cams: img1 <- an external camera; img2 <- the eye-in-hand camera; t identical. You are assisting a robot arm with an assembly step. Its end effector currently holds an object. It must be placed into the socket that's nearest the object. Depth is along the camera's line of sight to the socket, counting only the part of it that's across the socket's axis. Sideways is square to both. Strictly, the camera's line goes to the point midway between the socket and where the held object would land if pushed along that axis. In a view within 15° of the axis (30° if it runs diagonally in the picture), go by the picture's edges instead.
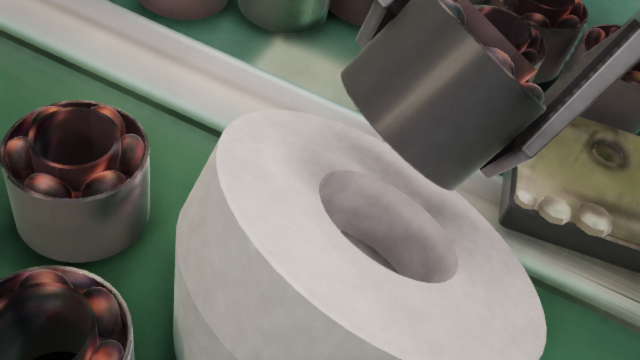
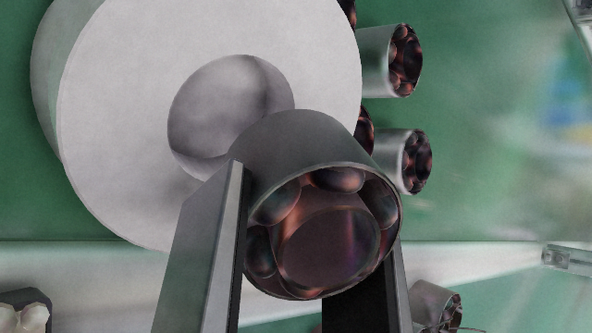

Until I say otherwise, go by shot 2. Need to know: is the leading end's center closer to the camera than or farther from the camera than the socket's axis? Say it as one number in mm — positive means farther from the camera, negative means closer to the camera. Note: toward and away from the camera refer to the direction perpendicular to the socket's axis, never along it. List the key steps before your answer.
Shot 2: leading end at [290, 174], socket at [235, 123]
Shot 1: leading end at [398, 130], socket at [389, 222]
Let g be the gap along the axis, d the offset away from shot 2's camera, and s the offset downward in shot 2
s ≈ 0.5 mm
In shot 2 it looks 23.6 mm out along the axis: 0.53 g + 0.85 d = 23.6
In shot 1 it looks 22.1 mm out along the axis: 0.9 g + 0.14 d + 0.42 s = 22.1
Solving: g = 22.2 mm, d = 14.0 mm
Answer: 14.0
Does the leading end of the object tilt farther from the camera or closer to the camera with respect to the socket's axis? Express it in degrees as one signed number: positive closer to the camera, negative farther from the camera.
-8
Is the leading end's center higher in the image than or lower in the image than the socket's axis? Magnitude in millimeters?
lower, 0.5 mm
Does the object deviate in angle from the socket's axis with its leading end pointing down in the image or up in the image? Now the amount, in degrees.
up, 12°
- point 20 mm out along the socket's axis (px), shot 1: [429, 169]
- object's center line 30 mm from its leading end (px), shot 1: [480, 52]
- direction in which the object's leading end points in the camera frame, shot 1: [-0.68, 0.66, 0.32]
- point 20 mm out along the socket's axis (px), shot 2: [262, 146]
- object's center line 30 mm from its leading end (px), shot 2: [321, 233]
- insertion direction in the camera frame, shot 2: [-0.50, -0.43, 0.75]
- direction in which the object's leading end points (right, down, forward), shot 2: [-0.28, -0.50, 0.82]
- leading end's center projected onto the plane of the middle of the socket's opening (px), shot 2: [259, 146]
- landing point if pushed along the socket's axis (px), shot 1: [357, 190]
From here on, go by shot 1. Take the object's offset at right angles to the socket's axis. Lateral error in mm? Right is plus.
-12.9 mm
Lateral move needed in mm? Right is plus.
12.9 mm
